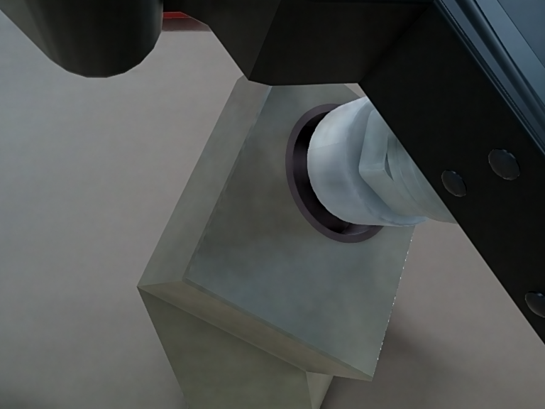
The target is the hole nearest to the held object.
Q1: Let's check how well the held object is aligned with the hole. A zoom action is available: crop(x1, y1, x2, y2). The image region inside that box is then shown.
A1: crop(170, 70, 410, 310)
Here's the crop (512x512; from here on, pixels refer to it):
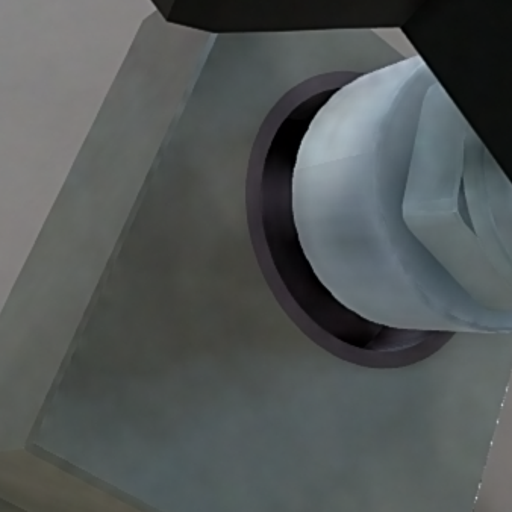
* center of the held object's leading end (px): (408, 198)
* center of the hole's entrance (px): (372, 217)
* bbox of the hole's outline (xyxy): [260, 87, 470, 351]
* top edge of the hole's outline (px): (329, 89)
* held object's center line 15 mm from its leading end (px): (474, 188)
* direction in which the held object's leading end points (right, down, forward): [-0.36, 0.01, 0.93]
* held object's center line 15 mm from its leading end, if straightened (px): (493, 169)
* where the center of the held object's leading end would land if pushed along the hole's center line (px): (377, 209)
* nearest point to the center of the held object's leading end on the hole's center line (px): (403, 206)
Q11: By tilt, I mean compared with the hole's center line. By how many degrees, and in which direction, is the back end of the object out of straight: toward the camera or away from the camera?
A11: 14°, toward the camera
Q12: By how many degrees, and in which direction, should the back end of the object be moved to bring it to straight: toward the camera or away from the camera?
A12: 14°, away from the camera
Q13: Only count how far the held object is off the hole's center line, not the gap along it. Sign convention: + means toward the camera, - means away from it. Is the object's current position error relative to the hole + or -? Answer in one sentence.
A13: The error is -.
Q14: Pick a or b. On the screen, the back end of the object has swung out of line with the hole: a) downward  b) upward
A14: a
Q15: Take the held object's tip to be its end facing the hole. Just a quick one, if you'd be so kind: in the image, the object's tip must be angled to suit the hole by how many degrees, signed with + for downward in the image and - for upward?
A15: +5°
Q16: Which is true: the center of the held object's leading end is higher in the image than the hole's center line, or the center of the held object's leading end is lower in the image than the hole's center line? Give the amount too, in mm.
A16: 1 mm higher
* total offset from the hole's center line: 2 mm
